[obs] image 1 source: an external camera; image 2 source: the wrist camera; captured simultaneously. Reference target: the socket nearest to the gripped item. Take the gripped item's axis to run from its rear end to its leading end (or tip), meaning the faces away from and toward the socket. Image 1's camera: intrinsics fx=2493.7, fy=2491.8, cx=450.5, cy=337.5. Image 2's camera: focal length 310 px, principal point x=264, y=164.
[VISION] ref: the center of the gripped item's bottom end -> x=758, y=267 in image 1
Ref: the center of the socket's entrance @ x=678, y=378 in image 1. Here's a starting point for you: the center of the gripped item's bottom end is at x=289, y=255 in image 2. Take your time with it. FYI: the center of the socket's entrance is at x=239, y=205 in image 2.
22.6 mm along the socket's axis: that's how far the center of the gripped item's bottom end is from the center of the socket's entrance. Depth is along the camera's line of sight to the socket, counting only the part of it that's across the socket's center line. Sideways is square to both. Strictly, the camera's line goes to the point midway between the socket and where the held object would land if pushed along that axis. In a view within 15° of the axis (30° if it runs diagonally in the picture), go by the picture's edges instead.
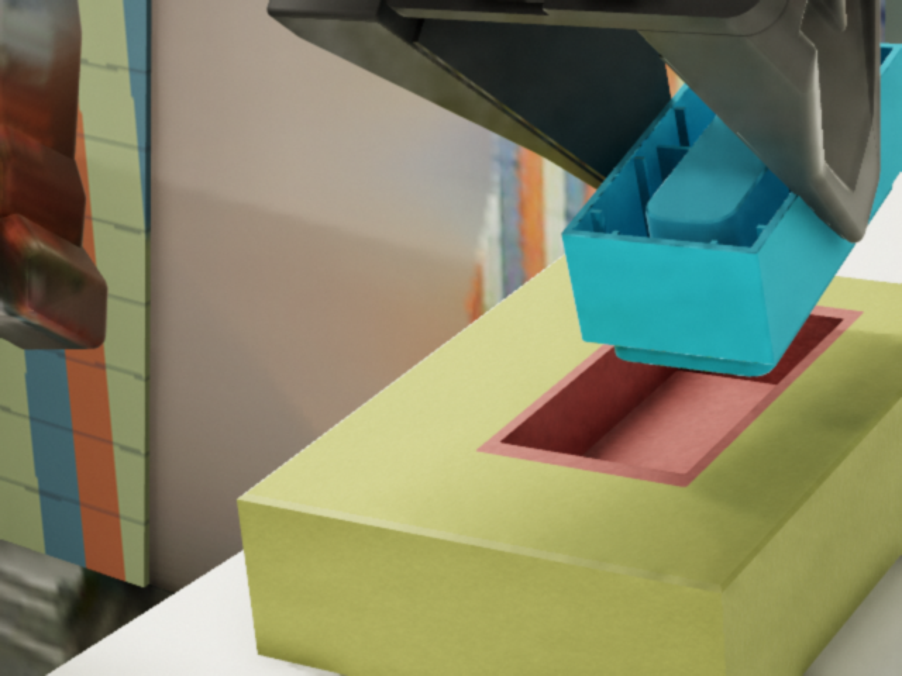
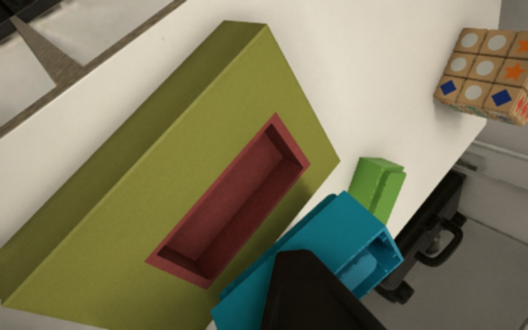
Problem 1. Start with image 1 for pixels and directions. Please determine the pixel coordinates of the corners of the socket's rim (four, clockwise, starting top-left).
x=498, y=442, x=673, y=296, x=844, y=318, x=685, y=474

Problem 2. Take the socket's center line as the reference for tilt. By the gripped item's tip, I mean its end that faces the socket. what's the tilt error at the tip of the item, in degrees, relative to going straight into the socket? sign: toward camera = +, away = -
-10°

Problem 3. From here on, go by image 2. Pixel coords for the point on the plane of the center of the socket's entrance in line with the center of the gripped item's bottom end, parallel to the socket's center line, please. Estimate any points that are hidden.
x=255, y=226

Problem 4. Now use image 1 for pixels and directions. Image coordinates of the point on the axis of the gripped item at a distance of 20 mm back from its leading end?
x=742, y=159

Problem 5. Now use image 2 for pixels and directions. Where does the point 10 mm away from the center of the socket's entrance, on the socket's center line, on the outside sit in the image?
x=253, y=217

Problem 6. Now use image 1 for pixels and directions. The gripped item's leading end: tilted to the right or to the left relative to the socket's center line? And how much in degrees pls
right, 6°

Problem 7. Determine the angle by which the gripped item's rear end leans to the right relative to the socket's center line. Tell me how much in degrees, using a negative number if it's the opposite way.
-6

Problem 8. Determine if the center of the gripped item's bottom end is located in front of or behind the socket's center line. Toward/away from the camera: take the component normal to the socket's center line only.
in front

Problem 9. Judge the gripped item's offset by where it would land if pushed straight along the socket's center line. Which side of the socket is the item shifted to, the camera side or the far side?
The camera side, 9.1 mm.

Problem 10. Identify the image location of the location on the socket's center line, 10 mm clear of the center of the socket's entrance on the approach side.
x=675, y=322

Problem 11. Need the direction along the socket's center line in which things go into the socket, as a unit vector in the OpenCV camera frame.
[0.09, 0.92, 0.39]

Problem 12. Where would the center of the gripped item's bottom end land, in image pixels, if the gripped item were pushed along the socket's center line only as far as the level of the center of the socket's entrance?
x=764, y=396

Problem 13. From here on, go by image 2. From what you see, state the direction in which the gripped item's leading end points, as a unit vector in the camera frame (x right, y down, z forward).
[-0.46, -0.51, 0.73]

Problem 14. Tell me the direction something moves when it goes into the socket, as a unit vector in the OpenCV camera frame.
[-0.61, -0.37, 0.70]

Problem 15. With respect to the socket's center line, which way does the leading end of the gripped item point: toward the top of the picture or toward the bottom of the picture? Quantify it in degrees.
up, 12°

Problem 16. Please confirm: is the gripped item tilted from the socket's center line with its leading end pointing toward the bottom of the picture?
no
